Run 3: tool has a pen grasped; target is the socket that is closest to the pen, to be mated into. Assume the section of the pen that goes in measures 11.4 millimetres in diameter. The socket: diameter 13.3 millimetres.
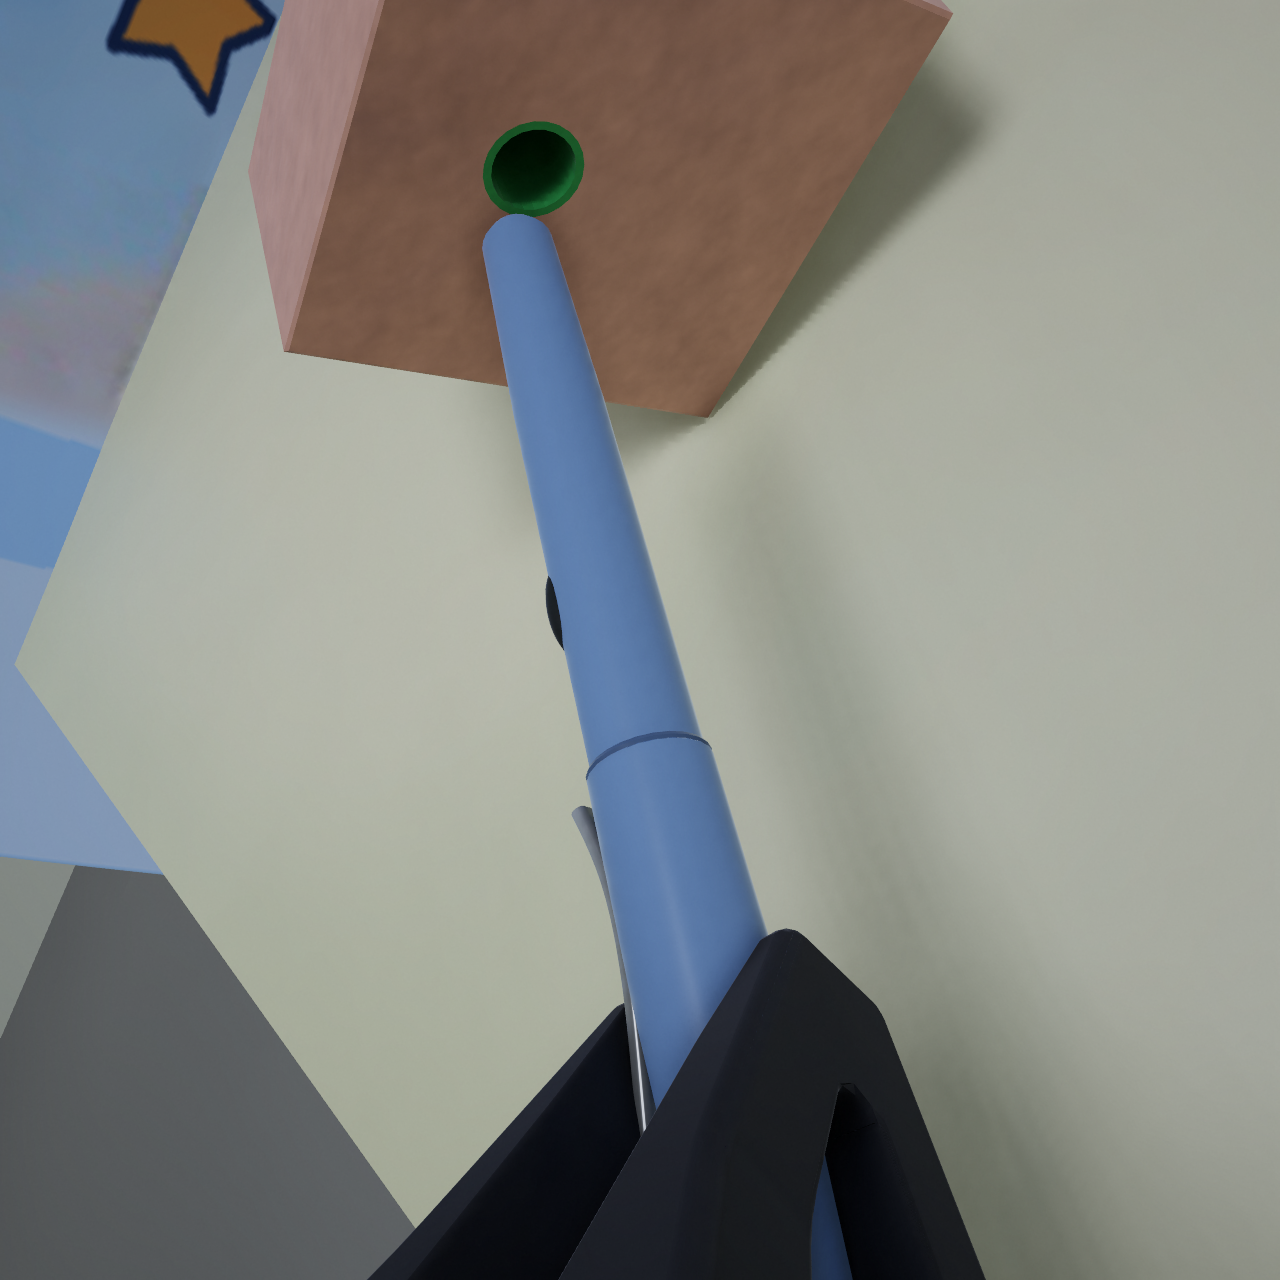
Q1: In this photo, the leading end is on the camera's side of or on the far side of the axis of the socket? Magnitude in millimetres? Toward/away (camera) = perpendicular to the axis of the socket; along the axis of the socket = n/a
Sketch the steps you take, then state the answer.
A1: Leading end at (515, 236), socket at (534, 170)
Gap along the axis ≈ 18.7 mm
Pushed straight in, it lands at (485, 163)
Its miss has a component of 27.0 px towards the camera
Scale that way ≈ 5.93 px/mm
Offset = 27.0 / 5.93 = 4.6 mm
=> Camera's side, 4.6 mm
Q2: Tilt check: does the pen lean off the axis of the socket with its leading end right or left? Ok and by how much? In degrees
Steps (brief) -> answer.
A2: Leading end at (515, 236)
50 mm back along its center line: (583, 506)
If it were straight, that would be at (616, 487)
The difference has a component of 37.9 px left
At about 8.45 px/mm, that's 37.9 / 8.45 = 4.5 mm
Its rear end leans asin(4.5 / 50) = 5° that way, so its leading end points right
=> Right, 5°
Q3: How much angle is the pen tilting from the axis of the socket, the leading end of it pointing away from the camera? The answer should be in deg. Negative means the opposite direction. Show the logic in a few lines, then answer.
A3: If it were straight, the pen would be seen about 37° from end-on
It's seen about 38° from end-on
Its rear end leans 38 - 37 = 1° away from the camera, so its leading end points towards the camera
=> -1
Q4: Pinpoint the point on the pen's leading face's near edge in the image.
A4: (503, 210)
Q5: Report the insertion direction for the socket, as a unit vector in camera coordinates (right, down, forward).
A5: [-0.30, -0.78, 0.55]
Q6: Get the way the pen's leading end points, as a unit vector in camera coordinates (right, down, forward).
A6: [-0.22, -0.82, 0.52]
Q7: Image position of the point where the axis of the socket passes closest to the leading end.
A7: (566, 243)
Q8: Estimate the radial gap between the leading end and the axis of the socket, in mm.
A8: 7.8 mm
